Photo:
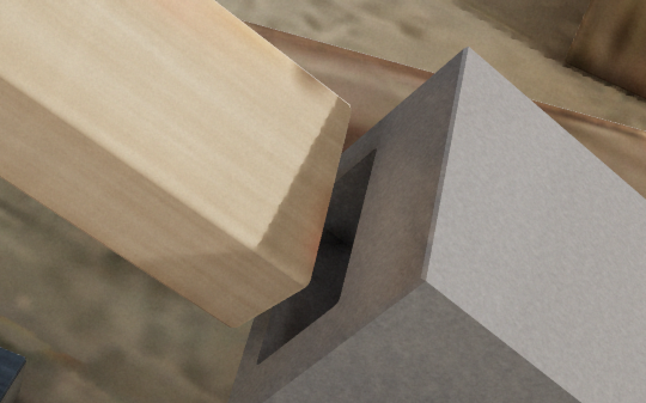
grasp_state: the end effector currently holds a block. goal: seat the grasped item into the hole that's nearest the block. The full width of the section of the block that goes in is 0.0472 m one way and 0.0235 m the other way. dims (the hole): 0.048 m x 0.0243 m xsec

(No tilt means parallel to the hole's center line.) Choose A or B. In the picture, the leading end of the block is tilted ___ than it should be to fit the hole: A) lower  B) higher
B
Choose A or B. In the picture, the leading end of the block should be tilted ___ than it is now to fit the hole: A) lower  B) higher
A
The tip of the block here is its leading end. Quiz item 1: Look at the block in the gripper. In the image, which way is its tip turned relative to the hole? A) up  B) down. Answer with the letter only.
A
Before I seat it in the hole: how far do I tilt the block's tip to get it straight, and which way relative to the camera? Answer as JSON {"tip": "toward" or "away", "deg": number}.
{"tip": "toward", "deg": 7}
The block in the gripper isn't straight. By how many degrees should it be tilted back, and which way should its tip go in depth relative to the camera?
7°, tip toward the camera
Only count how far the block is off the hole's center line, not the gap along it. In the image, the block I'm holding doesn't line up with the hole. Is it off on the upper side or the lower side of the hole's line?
upper
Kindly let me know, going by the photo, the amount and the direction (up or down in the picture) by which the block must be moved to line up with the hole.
Down, 3 mm
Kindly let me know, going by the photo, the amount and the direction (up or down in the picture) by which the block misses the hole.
Up, 3 mm
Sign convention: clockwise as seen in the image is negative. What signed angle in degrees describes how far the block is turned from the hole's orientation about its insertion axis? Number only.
-8
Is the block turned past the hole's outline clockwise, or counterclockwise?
clockwise
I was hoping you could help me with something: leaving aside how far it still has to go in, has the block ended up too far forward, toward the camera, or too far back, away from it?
back
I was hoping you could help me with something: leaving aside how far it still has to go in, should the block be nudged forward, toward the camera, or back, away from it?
forward
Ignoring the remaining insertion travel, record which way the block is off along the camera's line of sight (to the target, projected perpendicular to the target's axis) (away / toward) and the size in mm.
Away, 5 mm
